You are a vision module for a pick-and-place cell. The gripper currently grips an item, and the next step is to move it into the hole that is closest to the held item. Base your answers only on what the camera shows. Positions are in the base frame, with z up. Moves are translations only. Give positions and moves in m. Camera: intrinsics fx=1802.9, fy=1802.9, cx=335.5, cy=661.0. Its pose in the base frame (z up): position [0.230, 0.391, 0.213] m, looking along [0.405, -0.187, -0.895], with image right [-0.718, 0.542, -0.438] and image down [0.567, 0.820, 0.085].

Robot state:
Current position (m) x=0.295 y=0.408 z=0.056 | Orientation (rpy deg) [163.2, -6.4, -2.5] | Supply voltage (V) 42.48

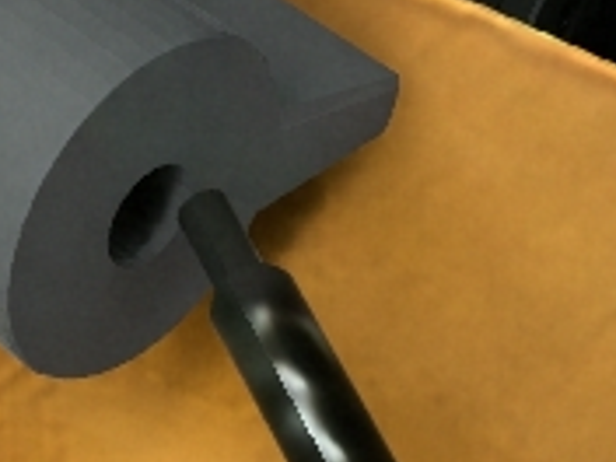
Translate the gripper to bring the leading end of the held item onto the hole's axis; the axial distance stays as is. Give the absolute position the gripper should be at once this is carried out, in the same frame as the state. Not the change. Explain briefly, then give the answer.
Now at x=0.295 y=0.408 z=0.056
Move by x=0.003 y=0.001 z=0.003
x: 0.295 + 0.003 = 0.298
y: 0.408 + 0.001 = 0.409
z: 0.056 + 0.003 = 0.059
=> x=0.298 y=0.409 z=0.059
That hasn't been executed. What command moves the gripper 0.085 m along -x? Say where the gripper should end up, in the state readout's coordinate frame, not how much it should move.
x=0.210 y=0.408 z=0.056
